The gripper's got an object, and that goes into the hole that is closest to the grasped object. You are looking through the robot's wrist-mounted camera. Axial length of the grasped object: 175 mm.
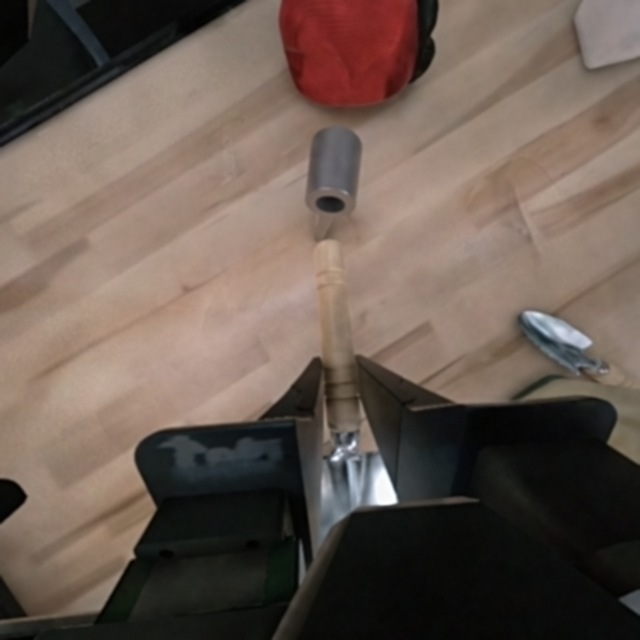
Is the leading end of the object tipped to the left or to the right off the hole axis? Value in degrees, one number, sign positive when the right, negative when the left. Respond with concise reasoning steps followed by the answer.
Leading end at (328, 244)
50 mm back along its center line: (335, 330)
If it were straight, that would be at (318, 331)
The difference has a component of 16.0 px to the right
At about 1.82 px/mm, that's 16.0 / 1.82 = 8.8 mm
Its rear end leans asin(8.8 / 50) = 10° that way, so its leading end points to the left
Answer: -10
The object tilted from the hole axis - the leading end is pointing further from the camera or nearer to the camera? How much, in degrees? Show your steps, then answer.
If it were straight, the object would be seen about 71° from end-on
It's seen about 59° from end-on
Its rear end leans 71 - 59 = 12° nearer to the camera, so its leading end points further from the camera
Answer: 12° further
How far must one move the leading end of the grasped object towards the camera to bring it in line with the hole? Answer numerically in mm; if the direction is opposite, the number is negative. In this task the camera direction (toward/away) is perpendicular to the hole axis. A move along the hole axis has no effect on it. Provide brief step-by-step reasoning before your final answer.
Leading end at (328, 244), hole at (330, 204)
Gap along the axis ≈ 24.0 mm
Pushed straight in, it lands at (332, 203)
Its miss has a component of 2.2 px nearer to the camera
Scale that way ≈ 0.95 px/mm
Offset = 2.2 / 0.95 = 2.3 mm
Answer: -2.3
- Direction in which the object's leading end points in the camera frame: [-0.07, -0.98, 0.20]
